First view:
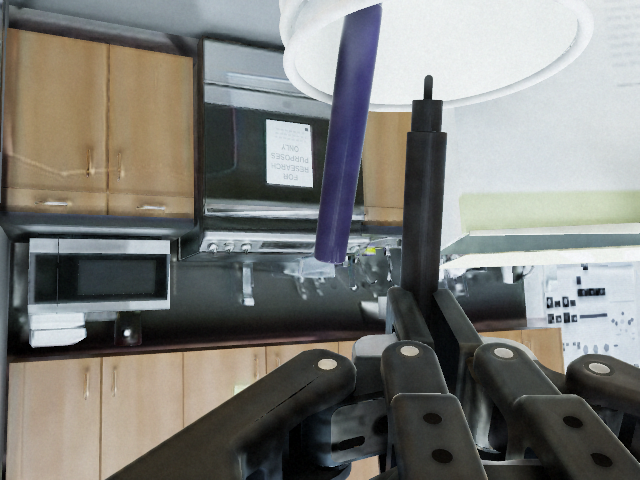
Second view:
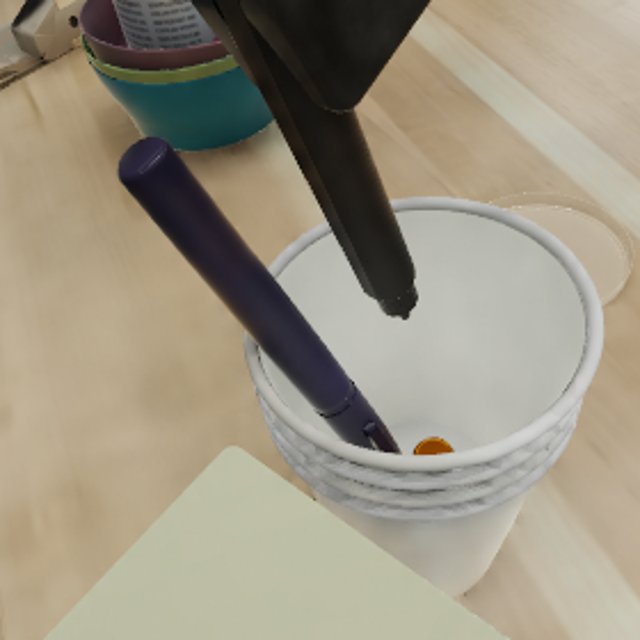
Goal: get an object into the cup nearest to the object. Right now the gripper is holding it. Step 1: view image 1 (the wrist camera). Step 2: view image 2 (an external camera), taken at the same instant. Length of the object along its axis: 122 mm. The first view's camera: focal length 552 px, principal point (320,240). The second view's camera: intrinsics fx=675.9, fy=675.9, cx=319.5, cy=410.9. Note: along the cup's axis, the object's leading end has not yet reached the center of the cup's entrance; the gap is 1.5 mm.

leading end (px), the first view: (428,74)
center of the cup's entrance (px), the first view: (431,63)
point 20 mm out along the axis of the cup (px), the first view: (436,136)
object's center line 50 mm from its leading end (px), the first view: (419,253)
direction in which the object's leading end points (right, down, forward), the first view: [0.02, -0.99, -0.17]
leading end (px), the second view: (406,317)
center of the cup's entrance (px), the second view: (417,312)
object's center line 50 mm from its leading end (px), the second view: (331,148)
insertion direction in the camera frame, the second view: [0.12, 0.57, 0.81]
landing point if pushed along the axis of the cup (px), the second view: (406,321)
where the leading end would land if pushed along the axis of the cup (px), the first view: (428,69)

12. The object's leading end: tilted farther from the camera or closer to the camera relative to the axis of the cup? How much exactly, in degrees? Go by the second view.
farther, 10 deg

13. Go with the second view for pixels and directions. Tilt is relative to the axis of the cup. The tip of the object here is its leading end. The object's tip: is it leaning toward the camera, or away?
away

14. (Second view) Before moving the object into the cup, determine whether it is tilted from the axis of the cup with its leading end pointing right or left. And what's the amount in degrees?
right, 12 deg

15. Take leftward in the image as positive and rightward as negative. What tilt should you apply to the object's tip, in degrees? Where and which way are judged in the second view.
12°

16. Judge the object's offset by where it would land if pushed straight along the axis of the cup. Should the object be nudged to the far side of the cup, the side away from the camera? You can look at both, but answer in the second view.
Yes

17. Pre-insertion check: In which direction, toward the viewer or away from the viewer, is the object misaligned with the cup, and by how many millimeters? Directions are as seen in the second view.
Toward the viewer, 2.8 mm
